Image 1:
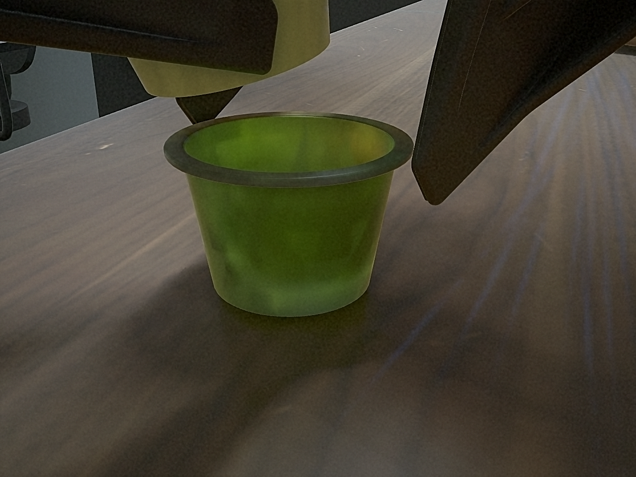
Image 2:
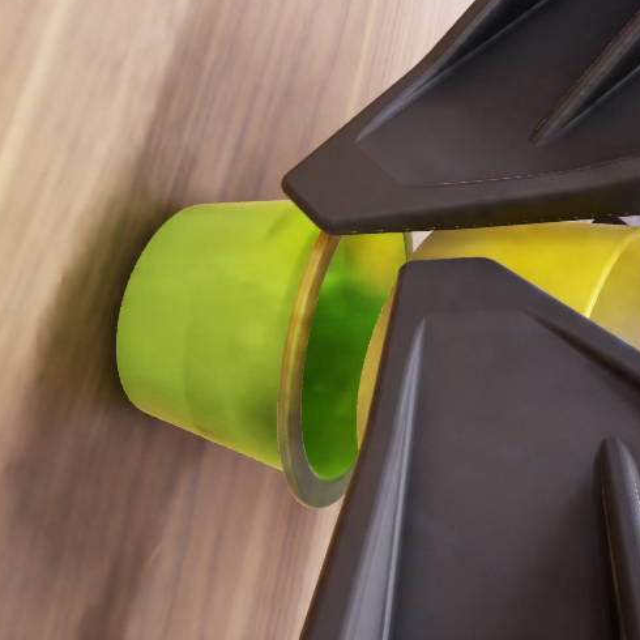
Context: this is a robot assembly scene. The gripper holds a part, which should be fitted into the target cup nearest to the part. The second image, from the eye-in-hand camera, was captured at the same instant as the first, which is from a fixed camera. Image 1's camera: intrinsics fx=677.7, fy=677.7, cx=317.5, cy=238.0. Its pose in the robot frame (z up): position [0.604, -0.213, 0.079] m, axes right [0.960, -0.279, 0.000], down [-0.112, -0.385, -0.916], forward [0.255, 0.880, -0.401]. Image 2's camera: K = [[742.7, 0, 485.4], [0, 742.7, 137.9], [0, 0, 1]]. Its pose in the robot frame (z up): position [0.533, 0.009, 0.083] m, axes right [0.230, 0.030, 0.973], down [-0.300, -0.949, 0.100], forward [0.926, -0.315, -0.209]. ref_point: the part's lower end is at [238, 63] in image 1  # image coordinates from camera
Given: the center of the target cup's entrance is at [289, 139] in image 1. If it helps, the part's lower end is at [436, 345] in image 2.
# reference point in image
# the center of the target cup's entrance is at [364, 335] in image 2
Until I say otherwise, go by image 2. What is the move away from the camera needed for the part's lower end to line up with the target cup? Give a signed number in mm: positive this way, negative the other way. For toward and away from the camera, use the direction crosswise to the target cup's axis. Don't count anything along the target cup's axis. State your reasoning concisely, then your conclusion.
Image 2: leading end at [436, 345], target cup at [364, 335]
Image 1: leading end at [238, 63], target cup at [289, 139]
Let g be the gap along the axis, d the offset away from image 2's camera, and s the offset downward in image 2
s ≈ -0.3 mm
In image 2 it looks 11.4 mm out along the axis: 0.95 g + 0.33 d = 11.4
In image 1 it looks -11.2 mm across the axis (right is positive): 0.93 d - 0.37 s = -11.2
Solving: g = 16.2 mm, d = -12.2 mm
Answer: 12.2
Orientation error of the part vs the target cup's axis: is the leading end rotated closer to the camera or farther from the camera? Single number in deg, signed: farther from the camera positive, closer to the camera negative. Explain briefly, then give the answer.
If it were straight, the part would be seen about 76° from end-on
It's seen about 66° from end-on
Its back end leans 76 - 66 = 10° closer to the camera, so its leading end points farther from the camera
Answer: 10
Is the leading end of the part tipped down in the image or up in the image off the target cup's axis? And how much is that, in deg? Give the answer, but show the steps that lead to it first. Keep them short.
Leading end at [436, 345]
10 mm back along its center line: [492, 365]
If it were straight, that would be at [497, 355]
The difference has a component of 10.3 px down in the image
At about 6.76 px/mm, that's 10.3 / 6.76 = 1.5 mm
Its back end leans asin(1.5 / 10) = 9° that way, so its leading end points up in the image
Answer: Up, 9 deg
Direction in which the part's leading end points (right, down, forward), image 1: [0.22, 0.86, 0.47]
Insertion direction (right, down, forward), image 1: [0.00, 0.92, 0.40]
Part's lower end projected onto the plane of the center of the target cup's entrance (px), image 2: [340, 329]
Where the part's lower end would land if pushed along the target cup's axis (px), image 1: [241, 134]
